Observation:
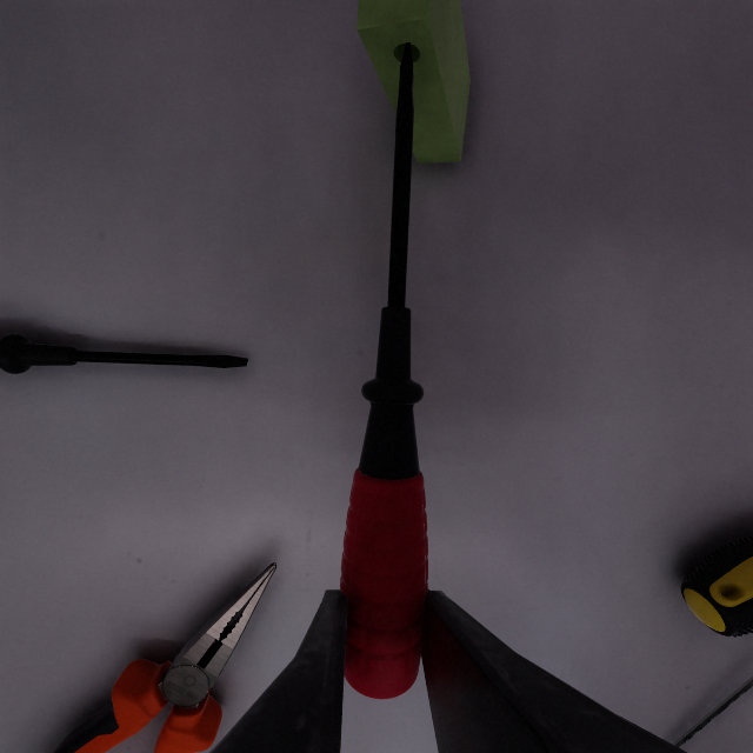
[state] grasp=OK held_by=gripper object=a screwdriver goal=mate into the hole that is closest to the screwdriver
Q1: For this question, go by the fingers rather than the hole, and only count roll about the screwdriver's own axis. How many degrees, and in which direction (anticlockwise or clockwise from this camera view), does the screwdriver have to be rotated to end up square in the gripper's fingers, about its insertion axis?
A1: 12°, clockwise
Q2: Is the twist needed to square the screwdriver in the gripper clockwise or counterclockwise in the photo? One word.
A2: clockwise
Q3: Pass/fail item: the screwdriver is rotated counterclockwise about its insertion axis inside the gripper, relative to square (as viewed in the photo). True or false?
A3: True
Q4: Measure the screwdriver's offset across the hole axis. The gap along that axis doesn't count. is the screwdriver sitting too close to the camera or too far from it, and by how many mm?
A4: too close to the camera, 6.8 mm
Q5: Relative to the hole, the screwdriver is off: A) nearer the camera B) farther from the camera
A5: A
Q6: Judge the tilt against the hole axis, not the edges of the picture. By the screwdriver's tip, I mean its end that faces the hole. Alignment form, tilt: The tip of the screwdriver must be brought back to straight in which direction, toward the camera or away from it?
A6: The tip must be brought back 2° toward the camera.
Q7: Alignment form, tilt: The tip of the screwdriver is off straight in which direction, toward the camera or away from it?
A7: The tip is off straight by 2° away from the camera.
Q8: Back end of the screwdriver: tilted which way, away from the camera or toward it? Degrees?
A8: Toward the camera, 2°
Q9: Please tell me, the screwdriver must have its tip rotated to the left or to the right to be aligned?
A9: To the right.
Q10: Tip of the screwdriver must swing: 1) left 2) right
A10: 2
